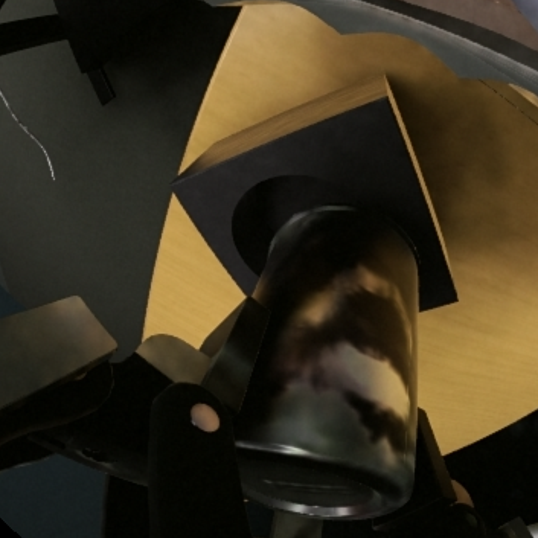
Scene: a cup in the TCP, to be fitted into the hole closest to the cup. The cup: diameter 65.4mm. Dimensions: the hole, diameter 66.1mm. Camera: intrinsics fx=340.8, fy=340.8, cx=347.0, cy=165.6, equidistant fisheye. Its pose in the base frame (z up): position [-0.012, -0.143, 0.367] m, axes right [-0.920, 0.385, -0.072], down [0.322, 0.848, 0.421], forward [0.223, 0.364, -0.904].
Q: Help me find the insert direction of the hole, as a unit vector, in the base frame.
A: [0.00, 0.00, -1.00]

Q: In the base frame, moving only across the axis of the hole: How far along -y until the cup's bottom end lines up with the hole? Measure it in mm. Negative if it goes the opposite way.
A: 14.6

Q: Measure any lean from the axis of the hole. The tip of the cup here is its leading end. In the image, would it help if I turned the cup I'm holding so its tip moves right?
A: No

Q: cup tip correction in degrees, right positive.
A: -3

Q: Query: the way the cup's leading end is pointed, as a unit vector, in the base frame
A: [0.03, 0.15, -0.99]

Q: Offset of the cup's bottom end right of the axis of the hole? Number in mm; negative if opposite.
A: 18.7

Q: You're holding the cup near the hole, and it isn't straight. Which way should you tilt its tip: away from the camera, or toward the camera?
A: toward

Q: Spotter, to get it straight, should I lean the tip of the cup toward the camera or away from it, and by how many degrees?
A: Toward the camera, 8°

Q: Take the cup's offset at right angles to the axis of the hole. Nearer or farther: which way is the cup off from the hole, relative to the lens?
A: Farther

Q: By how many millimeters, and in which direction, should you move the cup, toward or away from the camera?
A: 5.2 mm toward the camera
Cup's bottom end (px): (343, 274)
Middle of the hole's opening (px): (303, 244)
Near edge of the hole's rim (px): (314, 176)
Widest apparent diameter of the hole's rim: 152 px
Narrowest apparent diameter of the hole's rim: 118 px
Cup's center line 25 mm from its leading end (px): (335, 313)
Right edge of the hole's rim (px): (380, 259)
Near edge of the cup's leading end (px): (360, 204)
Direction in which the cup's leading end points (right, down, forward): [0.10, -0.28, 0.96]
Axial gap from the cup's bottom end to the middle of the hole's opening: 8.3 mm
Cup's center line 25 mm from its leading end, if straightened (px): (337, 321)
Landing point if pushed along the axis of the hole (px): (344, 262)
